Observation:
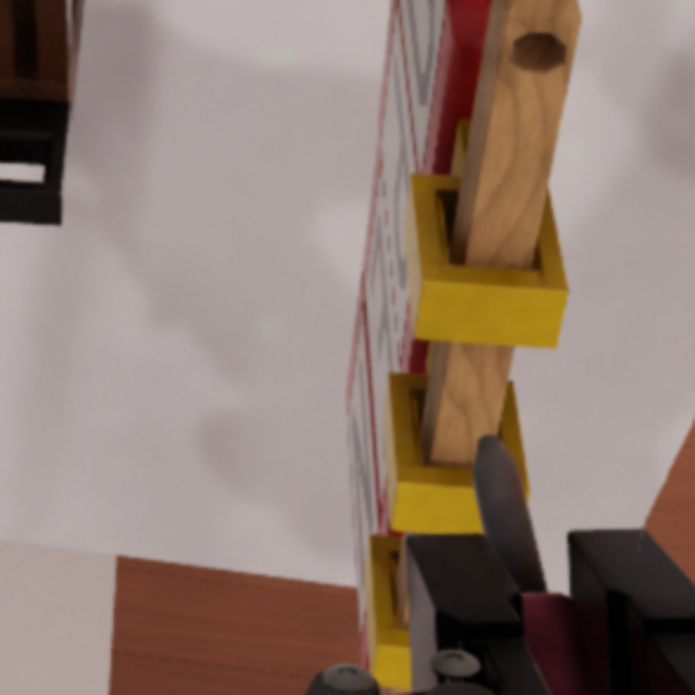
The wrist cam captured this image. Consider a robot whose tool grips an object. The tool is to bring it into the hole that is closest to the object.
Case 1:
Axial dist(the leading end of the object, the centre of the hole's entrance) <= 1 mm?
No
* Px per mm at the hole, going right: 8.5
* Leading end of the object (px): x=487, y=437
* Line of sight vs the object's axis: 65°
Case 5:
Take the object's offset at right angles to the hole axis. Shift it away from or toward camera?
Toward
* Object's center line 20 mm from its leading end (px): x=529, y=625
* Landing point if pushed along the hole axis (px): x=454, y=192
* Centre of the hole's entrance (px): x=537, y=52
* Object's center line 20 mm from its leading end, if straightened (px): x=511, y=611
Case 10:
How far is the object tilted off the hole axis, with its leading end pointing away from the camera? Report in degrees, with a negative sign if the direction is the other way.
-9
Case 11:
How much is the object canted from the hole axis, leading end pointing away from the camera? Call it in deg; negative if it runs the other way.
-9
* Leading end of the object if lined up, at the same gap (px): x=587, y=294
